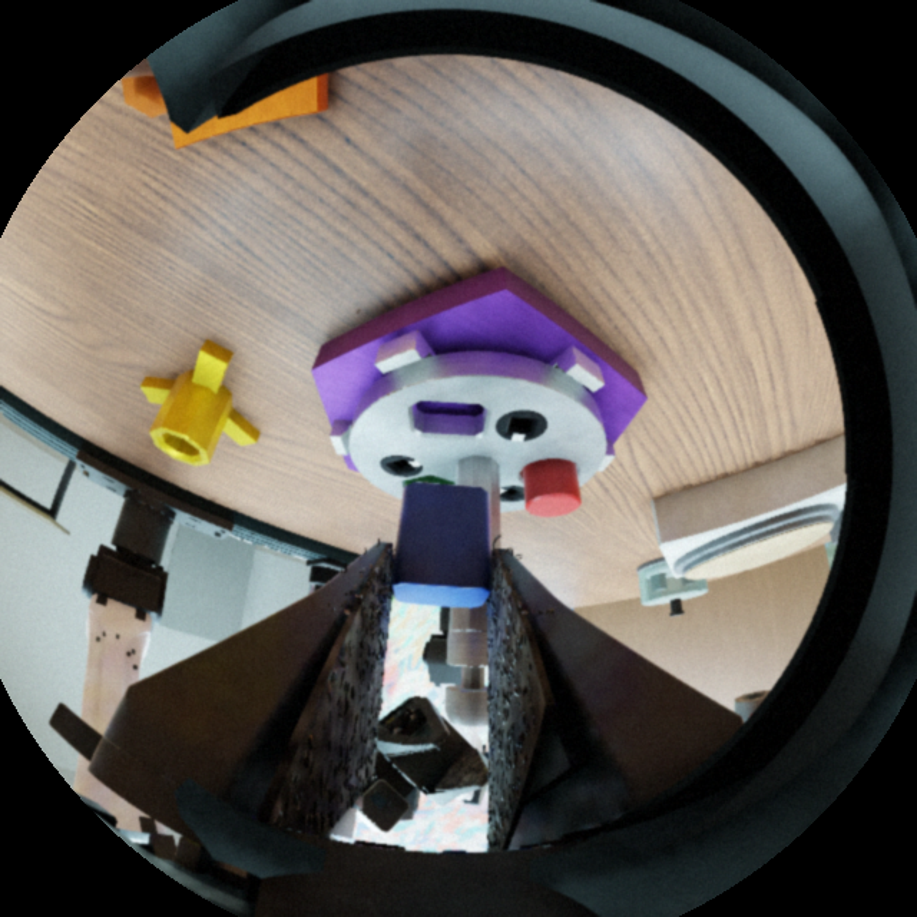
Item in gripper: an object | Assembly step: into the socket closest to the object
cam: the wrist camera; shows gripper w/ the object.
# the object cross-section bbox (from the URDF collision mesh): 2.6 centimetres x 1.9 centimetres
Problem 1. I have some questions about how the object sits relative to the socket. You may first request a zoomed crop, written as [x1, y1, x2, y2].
[250, 310, 570, 630]
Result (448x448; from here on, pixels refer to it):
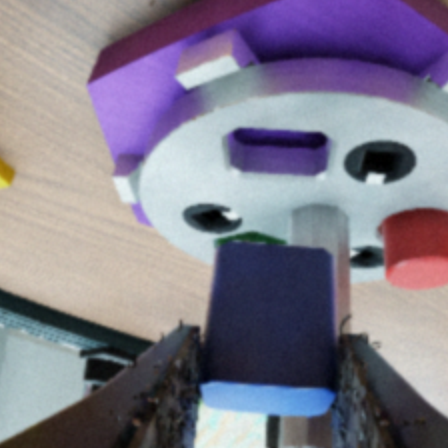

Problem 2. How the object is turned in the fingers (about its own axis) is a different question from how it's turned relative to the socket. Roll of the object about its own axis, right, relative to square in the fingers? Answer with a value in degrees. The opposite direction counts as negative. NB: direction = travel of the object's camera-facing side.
1.9

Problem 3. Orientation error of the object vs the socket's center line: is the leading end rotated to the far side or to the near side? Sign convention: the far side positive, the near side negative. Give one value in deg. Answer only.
9.1

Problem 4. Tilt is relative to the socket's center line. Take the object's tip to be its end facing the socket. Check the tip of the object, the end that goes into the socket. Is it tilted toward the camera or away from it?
Away from it

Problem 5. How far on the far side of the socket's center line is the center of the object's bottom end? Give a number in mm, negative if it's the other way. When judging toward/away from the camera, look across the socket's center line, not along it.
-3.6

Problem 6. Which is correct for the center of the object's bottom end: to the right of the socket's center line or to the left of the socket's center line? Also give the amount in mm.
Right, 0.4 mm
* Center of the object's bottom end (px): (273, 265)
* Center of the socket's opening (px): (278, 156)
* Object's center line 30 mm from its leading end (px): (267, 393)
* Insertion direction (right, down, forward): [0.03, -0.86, 0.51]
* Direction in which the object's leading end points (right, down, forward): [0.02, -0.77, 0.64]
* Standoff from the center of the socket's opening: 33.0 mm
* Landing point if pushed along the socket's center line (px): (280, 148)
